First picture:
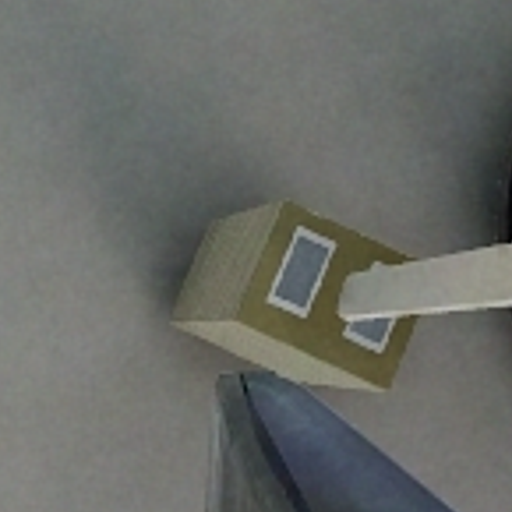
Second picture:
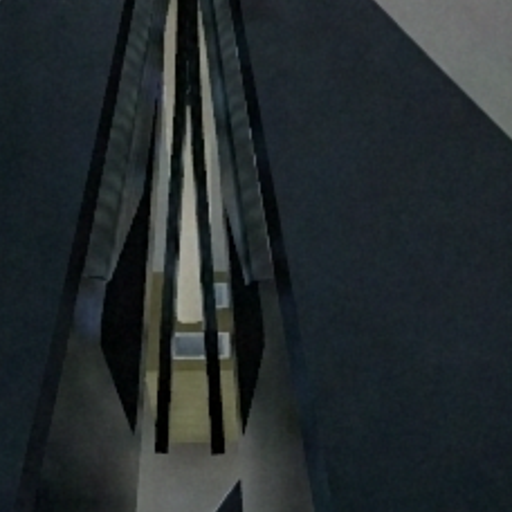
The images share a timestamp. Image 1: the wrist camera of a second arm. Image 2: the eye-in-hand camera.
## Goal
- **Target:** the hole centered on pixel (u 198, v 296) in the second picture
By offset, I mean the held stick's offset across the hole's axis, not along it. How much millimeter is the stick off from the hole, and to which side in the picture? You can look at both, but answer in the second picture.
1.1 mm to the left

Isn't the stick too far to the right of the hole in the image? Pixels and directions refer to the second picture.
No

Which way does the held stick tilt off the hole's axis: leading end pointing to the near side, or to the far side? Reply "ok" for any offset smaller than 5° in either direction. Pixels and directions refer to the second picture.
ok

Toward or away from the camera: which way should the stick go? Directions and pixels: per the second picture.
Away from the camera

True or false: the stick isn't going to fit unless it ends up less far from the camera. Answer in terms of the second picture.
False

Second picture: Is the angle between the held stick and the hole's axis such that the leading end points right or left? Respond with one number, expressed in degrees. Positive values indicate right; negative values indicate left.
0
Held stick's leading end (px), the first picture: (345, 297)
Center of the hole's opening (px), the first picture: (301, 271)
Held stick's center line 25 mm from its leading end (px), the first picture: (394, 290)
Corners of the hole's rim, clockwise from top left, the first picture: (298, 234), (330, 248), (304, 309), (273, 295)
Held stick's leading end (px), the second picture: (193, 319)
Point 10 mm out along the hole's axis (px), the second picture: (197, 275)
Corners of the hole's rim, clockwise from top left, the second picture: (174, 286), (221, 285), (222, 305), (174, 306)
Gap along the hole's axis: 0.23 cm
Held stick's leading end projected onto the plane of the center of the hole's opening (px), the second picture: (193, 323)
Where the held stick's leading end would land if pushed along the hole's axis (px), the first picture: (341, 298)

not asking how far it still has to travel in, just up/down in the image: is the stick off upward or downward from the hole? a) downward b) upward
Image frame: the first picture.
a

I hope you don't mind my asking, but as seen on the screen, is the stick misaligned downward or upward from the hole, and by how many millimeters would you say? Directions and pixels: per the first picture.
Downward, 3.4 mm
